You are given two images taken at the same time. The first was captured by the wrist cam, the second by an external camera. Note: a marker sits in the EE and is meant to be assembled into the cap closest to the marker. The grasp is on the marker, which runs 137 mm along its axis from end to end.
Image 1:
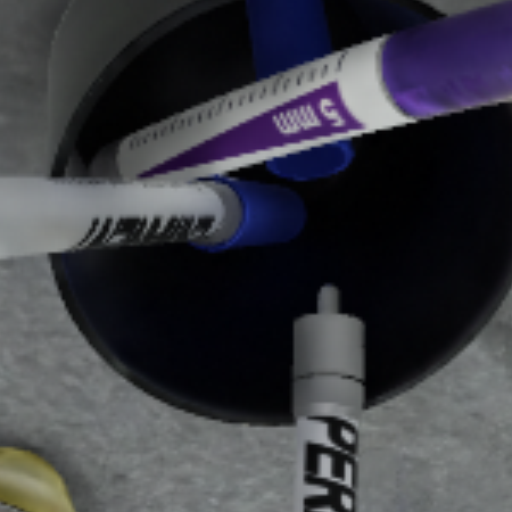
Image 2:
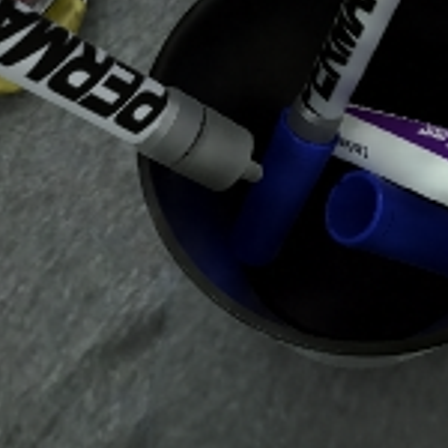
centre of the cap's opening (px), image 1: (310, 160)
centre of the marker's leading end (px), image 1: (329, 285)
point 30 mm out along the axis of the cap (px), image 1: (330, 302)
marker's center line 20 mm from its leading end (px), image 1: (328, 387)
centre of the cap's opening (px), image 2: (352, 206)
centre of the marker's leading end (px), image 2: (260, 176)
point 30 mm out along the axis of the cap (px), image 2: (250, 166)
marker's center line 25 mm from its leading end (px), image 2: (156, 119)
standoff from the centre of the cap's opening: 26.1 mm
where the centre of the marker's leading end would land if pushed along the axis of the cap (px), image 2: (347, 210)
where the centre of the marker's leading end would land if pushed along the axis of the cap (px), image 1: (311, 164)

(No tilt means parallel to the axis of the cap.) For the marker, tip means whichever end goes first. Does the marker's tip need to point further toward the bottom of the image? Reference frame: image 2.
No

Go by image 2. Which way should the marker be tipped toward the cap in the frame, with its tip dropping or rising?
rising

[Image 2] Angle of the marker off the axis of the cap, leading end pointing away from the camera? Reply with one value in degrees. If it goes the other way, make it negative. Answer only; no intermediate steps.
-3.7

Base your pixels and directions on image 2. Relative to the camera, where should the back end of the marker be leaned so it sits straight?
Toward the camera
